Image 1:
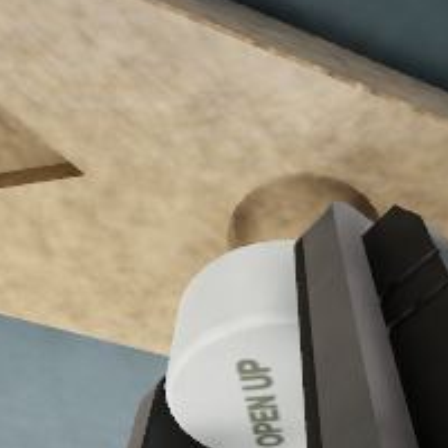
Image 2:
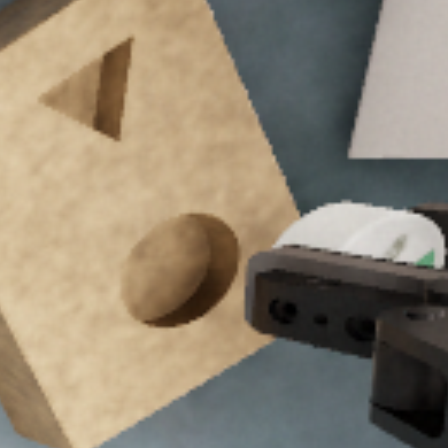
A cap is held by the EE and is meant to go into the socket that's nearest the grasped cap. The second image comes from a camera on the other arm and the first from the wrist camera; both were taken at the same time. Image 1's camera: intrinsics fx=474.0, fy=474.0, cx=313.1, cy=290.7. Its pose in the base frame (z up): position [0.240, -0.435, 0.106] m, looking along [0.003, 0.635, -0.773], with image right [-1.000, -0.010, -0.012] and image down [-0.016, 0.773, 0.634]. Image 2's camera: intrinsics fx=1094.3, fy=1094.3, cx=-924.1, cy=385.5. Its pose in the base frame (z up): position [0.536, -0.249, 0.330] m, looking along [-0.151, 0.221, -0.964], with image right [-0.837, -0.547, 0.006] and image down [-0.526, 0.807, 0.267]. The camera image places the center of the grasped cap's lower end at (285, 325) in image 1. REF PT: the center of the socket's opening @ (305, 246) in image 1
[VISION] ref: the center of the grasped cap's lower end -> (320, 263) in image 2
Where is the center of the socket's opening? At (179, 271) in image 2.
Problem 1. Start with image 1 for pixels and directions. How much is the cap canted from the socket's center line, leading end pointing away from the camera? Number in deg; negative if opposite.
-1.0

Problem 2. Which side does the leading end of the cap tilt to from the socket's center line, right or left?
left

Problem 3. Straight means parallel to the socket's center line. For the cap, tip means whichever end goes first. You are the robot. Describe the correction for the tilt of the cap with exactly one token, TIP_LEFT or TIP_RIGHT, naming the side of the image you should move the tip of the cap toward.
TIP_RIGHT

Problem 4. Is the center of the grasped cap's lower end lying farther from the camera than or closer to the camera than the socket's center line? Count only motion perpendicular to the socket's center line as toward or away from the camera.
closer
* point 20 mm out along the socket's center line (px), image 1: (302, 308)
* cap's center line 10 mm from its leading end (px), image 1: (287, 378)
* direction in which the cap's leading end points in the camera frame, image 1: [-0.07, -0.65, 0.76]
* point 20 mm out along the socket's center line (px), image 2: (252, 283)
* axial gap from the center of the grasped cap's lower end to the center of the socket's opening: 32.3 mm
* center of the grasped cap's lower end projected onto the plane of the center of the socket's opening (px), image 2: (194, 245)
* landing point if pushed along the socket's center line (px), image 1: (294, 214)

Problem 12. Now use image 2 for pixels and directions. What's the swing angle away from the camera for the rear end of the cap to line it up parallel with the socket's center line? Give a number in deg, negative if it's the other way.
-3.6

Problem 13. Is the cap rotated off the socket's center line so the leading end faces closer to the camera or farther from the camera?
closer
